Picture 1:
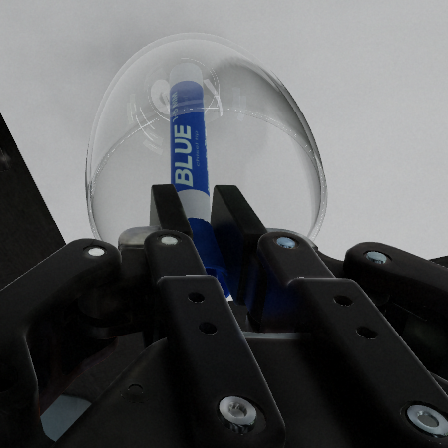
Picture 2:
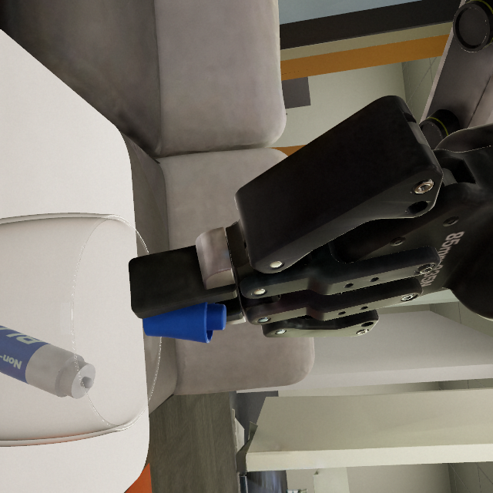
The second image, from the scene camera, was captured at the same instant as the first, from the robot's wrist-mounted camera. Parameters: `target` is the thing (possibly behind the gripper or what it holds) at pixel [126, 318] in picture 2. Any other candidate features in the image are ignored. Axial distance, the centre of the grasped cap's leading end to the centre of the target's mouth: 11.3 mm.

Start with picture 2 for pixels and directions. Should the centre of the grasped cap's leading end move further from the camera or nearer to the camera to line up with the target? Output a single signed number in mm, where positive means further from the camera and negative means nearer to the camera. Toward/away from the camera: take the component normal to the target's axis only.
5.2
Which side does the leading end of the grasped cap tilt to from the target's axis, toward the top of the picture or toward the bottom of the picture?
up
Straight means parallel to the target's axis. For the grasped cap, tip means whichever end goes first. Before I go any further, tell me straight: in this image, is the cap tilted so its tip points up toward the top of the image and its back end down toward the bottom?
Yes
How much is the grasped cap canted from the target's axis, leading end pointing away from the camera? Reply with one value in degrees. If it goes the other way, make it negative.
-3
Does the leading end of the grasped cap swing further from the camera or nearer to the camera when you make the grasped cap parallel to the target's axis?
further
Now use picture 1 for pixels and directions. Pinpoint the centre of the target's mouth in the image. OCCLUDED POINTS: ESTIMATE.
(202, 213)
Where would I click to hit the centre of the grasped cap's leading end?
(189, 235)
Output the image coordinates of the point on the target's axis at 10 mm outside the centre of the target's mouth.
(205, 230)
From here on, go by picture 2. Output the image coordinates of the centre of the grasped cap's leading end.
(149, 314)
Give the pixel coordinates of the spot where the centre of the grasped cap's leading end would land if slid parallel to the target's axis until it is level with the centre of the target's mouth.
(120, 317)
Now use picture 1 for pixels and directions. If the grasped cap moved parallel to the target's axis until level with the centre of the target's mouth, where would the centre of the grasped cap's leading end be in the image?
(187, 215)
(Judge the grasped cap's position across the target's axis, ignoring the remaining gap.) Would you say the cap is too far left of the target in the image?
Yes
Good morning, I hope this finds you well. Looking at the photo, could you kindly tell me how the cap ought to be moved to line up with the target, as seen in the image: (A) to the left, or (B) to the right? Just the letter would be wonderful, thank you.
B
